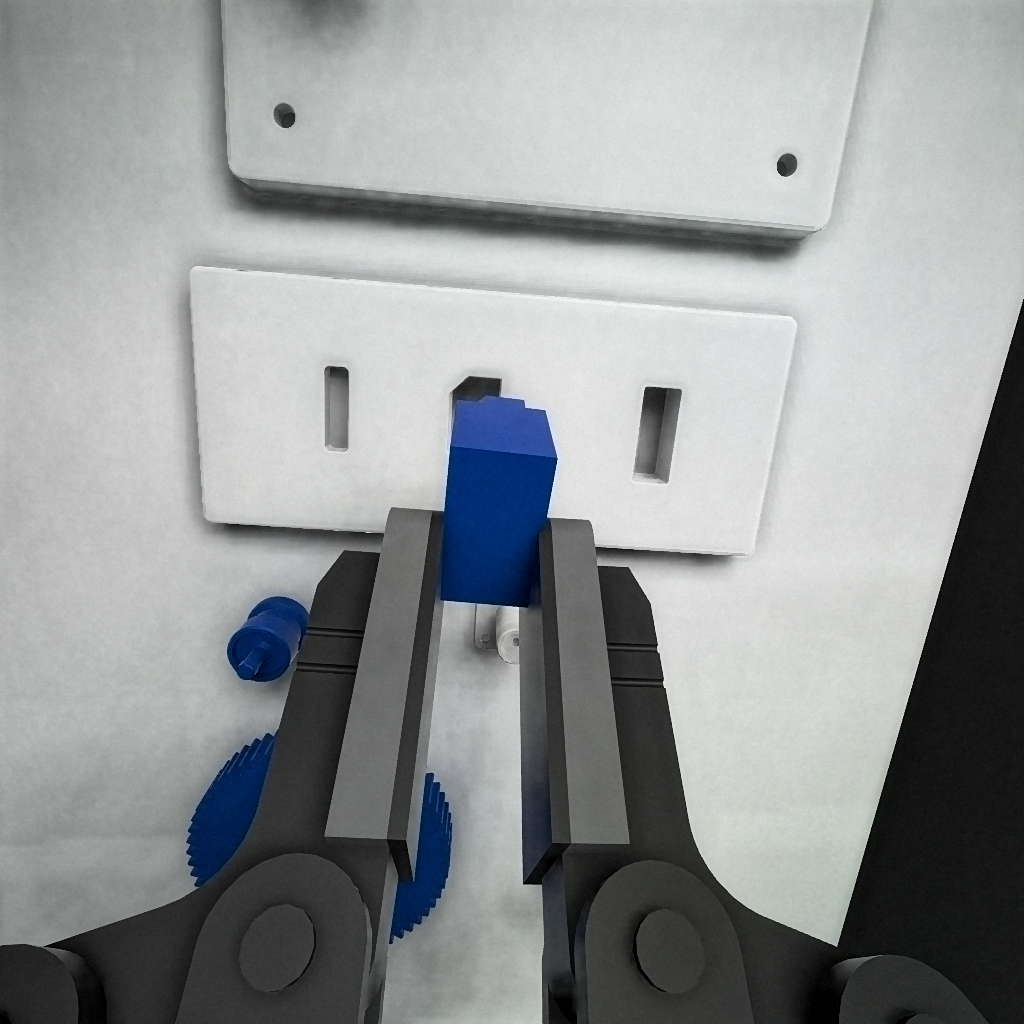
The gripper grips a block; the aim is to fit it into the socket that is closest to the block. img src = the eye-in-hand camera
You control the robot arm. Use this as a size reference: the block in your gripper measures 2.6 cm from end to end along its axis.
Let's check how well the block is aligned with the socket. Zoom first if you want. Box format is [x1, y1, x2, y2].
[360, 330, 640, 610]
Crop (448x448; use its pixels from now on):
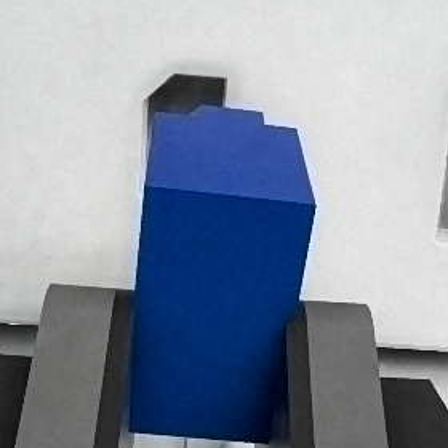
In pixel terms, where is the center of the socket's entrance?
(181, 151)
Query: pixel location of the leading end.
(211, 188)
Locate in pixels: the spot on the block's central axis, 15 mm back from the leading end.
(212, 257)
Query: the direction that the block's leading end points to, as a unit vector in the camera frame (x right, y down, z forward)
[-0.03, -0.48, 0.88]
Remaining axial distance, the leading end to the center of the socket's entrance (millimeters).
Unclear when looking along the axis: probably 17 to 30 mm. A side view would settle it.
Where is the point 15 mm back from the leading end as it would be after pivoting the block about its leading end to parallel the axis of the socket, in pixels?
(211, 218)
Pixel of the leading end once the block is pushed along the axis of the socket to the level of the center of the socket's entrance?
(211, 151)
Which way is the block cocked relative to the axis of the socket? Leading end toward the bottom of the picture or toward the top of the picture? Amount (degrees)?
13° up
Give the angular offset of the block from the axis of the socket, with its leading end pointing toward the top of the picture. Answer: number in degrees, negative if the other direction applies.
13
